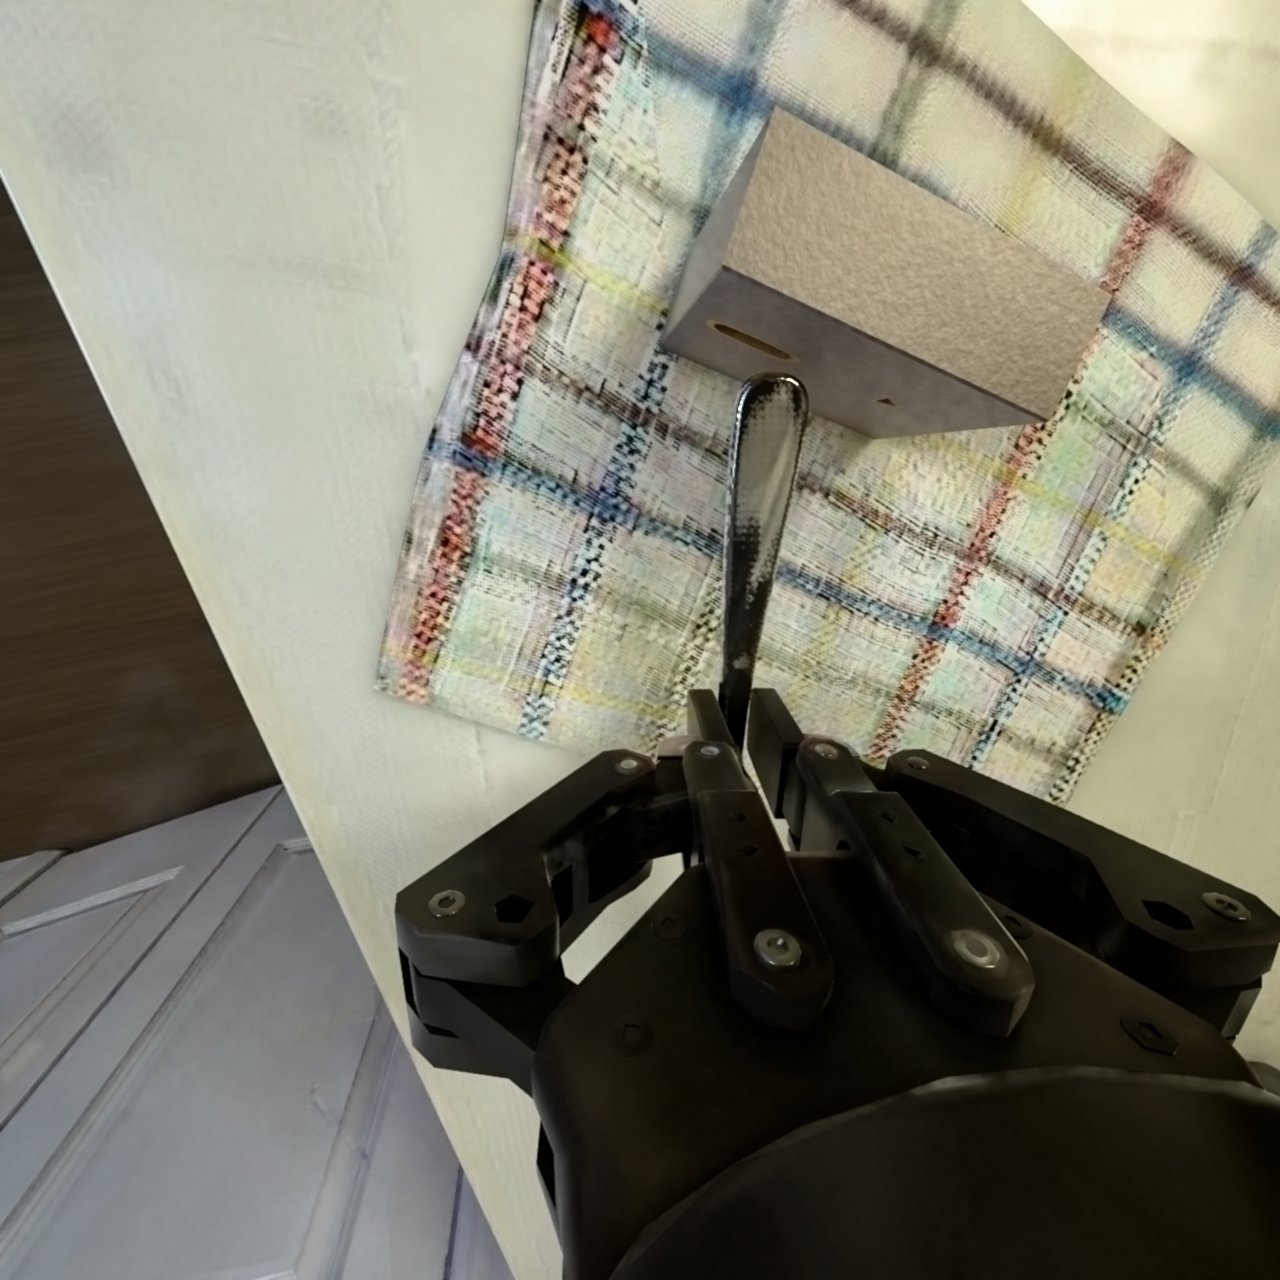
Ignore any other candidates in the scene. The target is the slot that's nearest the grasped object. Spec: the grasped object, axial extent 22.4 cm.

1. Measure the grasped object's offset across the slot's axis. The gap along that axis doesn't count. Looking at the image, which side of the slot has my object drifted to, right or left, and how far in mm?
Right, 8 mm

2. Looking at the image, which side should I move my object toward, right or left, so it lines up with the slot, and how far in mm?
Left, 8 mm

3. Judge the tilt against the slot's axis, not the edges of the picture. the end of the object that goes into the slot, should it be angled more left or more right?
right

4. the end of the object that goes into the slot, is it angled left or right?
left

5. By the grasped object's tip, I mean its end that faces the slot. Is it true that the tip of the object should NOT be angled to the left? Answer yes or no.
yes

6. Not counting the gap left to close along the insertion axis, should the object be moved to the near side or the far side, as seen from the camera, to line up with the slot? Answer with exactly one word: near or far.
near

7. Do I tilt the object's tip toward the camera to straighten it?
No.

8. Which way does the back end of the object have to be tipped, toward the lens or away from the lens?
Toward the lens
